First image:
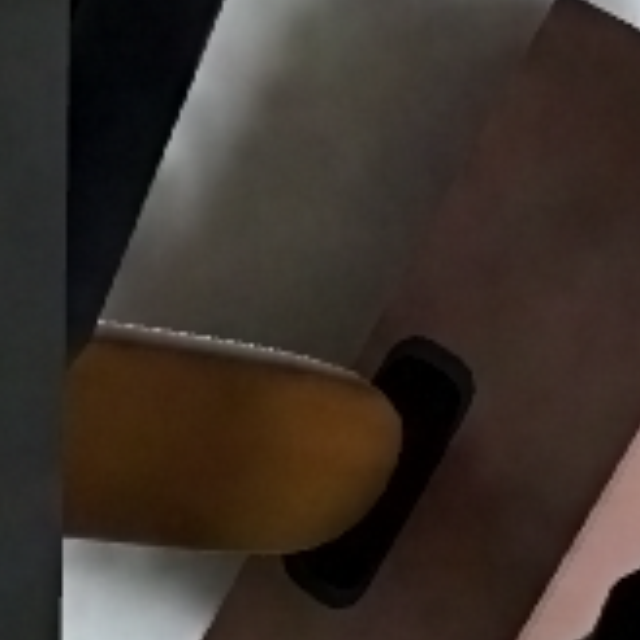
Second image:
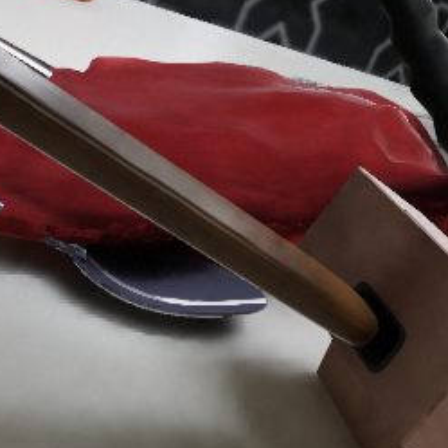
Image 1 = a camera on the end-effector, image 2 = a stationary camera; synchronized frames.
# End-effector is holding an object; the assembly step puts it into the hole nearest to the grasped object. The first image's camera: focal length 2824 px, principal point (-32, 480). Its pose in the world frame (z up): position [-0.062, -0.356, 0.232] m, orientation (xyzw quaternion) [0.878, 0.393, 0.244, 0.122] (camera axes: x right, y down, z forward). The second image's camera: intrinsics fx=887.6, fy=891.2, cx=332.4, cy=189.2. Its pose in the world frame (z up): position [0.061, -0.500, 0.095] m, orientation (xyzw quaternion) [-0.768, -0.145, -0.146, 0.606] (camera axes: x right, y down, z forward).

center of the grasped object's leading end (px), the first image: (373, 472)
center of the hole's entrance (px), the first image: (376, 472)
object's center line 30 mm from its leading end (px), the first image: (141, 436)
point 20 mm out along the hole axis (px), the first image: (229, 429)
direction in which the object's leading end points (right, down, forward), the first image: [0.71, 0.09, 0.69]
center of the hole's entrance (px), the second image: (368, 325)
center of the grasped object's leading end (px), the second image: (368, 326)
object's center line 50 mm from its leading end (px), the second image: (177, 197)
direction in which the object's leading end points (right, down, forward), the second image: [0.66, 0.51, 0.55]
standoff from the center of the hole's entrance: 0 mm
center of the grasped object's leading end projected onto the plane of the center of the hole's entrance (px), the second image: (368, 326)
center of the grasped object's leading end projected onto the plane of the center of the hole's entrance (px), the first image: (373, 472)
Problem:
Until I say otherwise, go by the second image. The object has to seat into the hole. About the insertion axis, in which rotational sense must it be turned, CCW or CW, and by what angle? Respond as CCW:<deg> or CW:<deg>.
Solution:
CCW:5
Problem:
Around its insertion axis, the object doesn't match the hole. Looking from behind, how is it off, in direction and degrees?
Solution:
Clockwise by 5°
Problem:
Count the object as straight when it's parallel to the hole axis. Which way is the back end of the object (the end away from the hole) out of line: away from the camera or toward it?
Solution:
Toward it
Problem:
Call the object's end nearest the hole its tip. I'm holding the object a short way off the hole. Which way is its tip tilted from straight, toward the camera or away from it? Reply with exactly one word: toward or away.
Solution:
away
